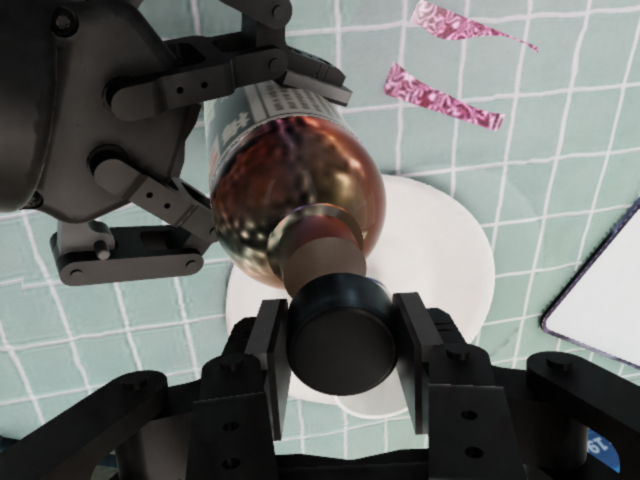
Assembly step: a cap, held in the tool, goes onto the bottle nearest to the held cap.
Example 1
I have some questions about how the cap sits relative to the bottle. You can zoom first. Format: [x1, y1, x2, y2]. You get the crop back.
[210, 160, 440, 390]
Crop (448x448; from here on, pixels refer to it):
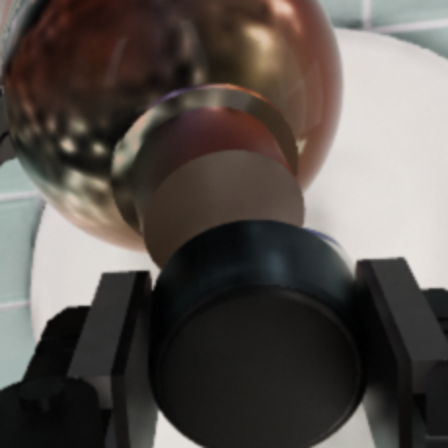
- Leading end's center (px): [254, 309]
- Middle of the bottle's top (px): [225, 222]
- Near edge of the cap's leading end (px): [223, 222]
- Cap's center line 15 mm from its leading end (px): [259, 371]
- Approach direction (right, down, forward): [-0.20, -0.49, 0.85]
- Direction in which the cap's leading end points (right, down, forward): [-0.01, -0.43, 0.90]
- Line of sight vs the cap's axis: 34 degrees
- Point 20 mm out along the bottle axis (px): [255, 302]
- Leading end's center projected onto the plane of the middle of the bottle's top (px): [239, 269]
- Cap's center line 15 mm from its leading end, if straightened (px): [280, 376]
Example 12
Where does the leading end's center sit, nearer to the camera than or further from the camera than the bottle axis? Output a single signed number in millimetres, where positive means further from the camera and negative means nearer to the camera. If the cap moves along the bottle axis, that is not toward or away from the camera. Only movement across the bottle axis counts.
+9.3
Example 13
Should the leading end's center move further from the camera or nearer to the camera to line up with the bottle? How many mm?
Nearer, 9.3 mm
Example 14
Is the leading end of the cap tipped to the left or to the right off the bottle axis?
Right
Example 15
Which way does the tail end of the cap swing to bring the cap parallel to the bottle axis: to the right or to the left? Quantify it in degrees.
Right, 9 degrees
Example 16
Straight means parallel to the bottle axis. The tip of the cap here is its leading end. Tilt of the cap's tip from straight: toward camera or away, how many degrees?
Away, 7°
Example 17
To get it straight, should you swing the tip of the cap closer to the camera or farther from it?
closer
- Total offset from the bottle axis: 9.3 mm
